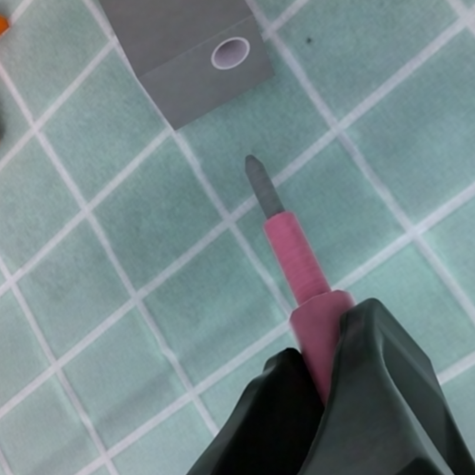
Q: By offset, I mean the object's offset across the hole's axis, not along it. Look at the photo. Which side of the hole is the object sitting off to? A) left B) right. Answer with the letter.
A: A
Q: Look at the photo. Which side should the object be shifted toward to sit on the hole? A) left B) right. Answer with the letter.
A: B
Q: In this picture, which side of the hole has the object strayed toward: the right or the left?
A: It has strayed toward the left.
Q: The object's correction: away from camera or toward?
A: Away from the camera.
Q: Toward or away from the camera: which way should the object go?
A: Away from the camera
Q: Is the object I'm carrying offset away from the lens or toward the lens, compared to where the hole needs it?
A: It's offset toward the lens.
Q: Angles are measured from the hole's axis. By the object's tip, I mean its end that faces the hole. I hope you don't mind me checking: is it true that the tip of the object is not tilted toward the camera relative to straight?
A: Yes
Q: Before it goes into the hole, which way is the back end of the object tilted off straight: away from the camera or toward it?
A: The back end is tilted 2° toward the camera.
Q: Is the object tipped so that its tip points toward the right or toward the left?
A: Its tip points toward the right.
